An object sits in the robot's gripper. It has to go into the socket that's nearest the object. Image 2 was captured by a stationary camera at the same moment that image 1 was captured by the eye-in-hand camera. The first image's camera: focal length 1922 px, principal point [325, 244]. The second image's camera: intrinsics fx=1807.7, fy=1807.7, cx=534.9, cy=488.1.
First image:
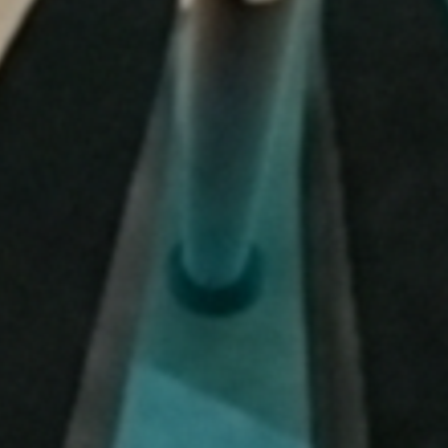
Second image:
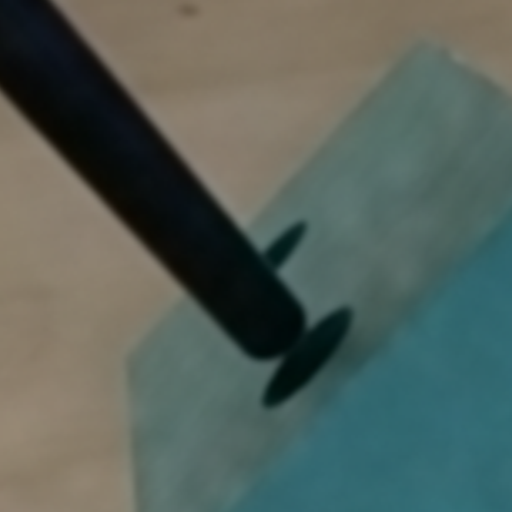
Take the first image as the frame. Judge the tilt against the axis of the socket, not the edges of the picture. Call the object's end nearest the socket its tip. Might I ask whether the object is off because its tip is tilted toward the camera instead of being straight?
No

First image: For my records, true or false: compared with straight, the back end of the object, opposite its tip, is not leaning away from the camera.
True
